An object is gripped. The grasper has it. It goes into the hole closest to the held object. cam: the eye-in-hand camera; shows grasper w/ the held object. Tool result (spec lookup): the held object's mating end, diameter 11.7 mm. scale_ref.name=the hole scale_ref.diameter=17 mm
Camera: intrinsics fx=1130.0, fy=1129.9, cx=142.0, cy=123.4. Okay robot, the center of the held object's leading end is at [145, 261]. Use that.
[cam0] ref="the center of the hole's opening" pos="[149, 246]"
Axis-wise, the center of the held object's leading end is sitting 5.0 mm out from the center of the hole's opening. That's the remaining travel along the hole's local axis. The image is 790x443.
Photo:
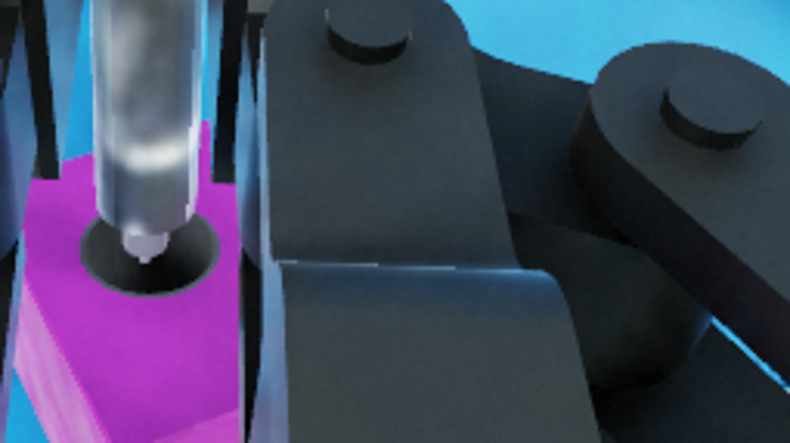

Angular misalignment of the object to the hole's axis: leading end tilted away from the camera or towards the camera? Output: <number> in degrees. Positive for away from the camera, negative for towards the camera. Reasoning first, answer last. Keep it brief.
Leading end at [145, 261]
30 mm back along its center line: [147, 62]
If it were straight, that would be at [142, 60]
The difference has a component of 2.6 px towards the camera
At about 5.34 px/mm, that's 2.6 / 5.34 = 0.5 mm
Its tail end leans asin(0.5 / 30) = 1° that way, so its leading end points away from the camera
Final answer: 1
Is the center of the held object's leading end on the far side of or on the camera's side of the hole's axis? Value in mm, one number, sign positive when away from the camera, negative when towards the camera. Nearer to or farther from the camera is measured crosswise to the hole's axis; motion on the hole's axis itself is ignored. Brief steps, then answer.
Leading end at [145, 261], hole at [149, 246]
Gap along the axis ≈ 5.0 mm
Pushed straight in, it lands at [145, 289]
Its miss has a component of 43.3 px towards the camera
Scale that way ≈ 5.56 px/mm
Offset = 43.3 / 5.56 = 7.8 mm
Final answer: -7.8
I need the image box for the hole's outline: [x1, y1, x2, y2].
[84, 203, 214, 293]
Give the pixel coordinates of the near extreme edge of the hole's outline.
[150, 294]
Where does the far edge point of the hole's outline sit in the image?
[149, 202]
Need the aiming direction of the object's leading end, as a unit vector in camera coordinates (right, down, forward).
[0.00, 0.78, 0.63]
